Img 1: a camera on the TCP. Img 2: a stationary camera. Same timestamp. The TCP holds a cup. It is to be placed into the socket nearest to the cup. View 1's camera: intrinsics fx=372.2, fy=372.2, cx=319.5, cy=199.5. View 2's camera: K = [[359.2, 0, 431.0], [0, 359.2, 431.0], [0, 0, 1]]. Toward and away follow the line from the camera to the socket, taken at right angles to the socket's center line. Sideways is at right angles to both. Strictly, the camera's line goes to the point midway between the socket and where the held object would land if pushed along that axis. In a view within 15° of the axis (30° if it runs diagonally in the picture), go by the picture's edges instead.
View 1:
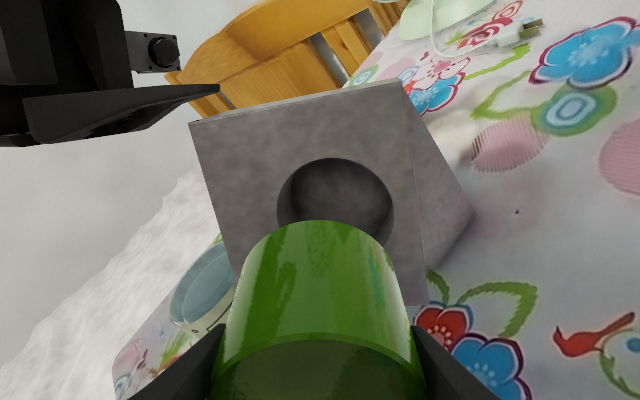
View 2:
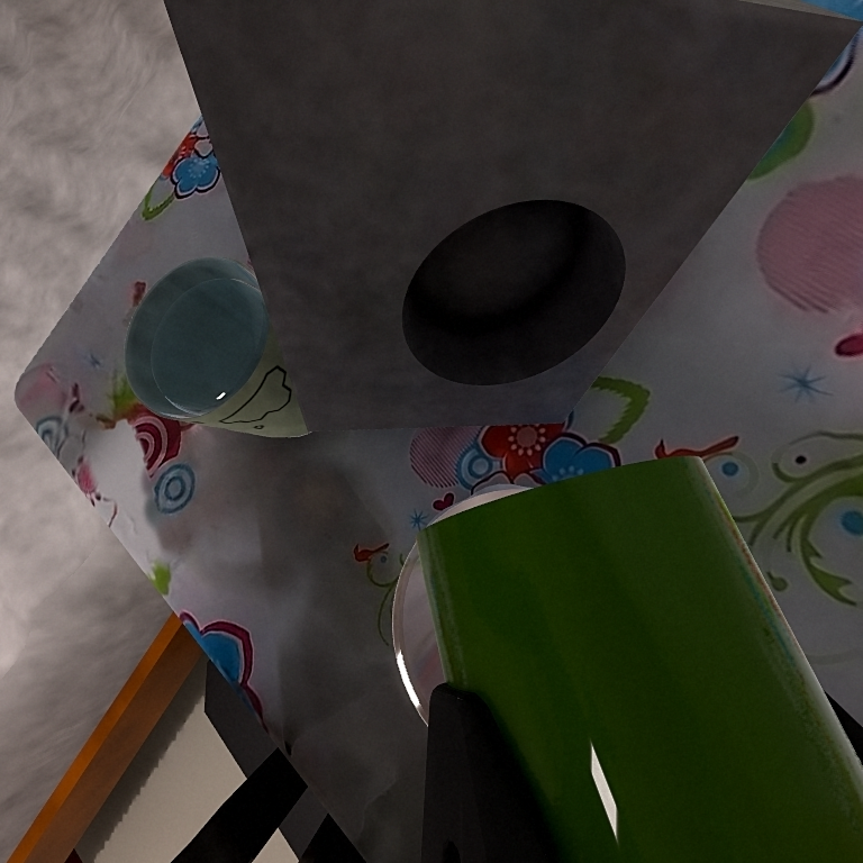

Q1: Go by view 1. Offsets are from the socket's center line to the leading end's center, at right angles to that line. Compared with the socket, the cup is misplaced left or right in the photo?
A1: Right

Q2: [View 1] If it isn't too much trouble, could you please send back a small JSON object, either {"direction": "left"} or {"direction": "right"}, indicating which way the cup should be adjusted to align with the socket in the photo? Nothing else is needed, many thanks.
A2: {"direction": "left"}

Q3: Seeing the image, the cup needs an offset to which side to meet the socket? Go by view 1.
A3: The left

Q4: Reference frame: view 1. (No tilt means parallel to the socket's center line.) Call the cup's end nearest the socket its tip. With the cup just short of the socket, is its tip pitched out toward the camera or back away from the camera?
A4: Out toward the camera

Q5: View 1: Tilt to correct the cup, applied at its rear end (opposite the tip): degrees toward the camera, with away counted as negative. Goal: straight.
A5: 4°

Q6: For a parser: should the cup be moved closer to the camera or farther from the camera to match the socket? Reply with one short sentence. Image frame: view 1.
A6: It should be moved closer to the camera.

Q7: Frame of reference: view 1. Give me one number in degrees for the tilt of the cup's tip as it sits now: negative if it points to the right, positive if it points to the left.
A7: +10°

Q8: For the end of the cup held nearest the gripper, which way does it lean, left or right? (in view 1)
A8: right
